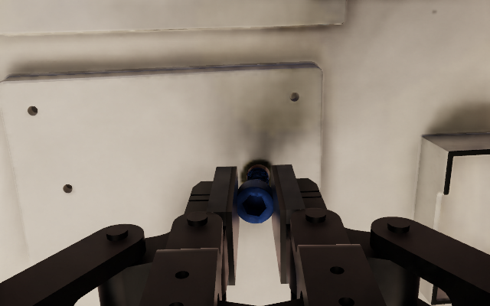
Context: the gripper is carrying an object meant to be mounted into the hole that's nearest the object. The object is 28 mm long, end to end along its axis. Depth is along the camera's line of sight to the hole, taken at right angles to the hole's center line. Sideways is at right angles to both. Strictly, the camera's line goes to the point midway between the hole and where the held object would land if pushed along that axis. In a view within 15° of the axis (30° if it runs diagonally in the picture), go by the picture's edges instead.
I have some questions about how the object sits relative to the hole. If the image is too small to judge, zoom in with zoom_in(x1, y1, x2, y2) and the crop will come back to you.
zoom_in(210, 140, 310, 240)
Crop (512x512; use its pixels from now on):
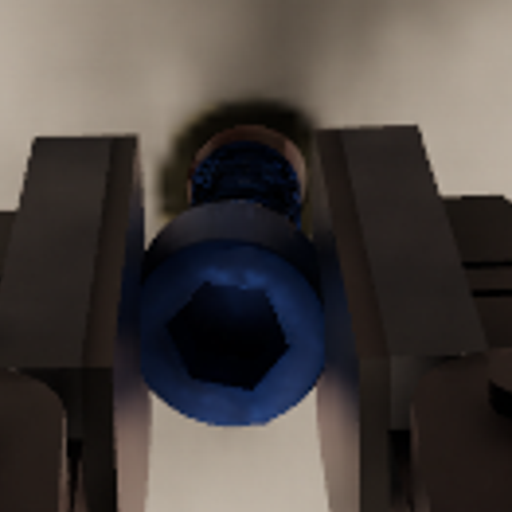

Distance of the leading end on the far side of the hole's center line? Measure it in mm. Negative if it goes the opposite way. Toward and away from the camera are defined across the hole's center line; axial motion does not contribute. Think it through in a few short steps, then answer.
Leading end at [246, 189], hole at [248, 185]
Gap along the axis ≈ 1.0 mm
Pushed straight in, it lands at [244, 184]
Its miss has a component of 2.5 px closer to the camera
Scale that way ≈ 12.6 px/mm
Offset = 2.5 / 12.6 = 0.2 mm
Answer: -0.2

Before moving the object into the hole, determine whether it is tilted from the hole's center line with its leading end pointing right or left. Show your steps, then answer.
Leading end at [246, 189]
20 mm back along its center line: [234, 287]
If it were straight, that would be at [291, 299]
The difference has a component of 48.0 px left
At about 15.37 px/mm, that's 48.0 / 15.37 = 3.1 mm
Its back end leans asin(3.1 / 20) = 9° that way, so its leading end points right
Answer: right

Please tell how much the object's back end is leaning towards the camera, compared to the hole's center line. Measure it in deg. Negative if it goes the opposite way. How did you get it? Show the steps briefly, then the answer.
Leading end at [246, 189]
20 mm back along its center line: [234, 287]
If it were straight, that would be at [291, 299]
The difference has a component of 30.0 px closer to the camera
At about 13.99 px/mm, that's 30.0 / 13.99 = 2.1 mm
Its back end leans asin(2.1 / 20) = 6° that way, so its leading end points farther from the camera
Answer: 6

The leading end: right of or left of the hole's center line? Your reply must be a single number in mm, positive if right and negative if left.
-0.3

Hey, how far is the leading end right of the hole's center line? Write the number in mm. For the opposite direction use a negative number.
-0.3

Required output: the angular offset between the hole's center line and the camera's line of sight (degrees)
23°

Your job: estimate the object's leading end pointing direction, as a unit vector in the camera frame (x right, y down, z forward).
[0.06, -0.27, 0.96]

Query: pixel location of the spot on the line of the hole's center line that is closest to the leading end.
[250, 190]
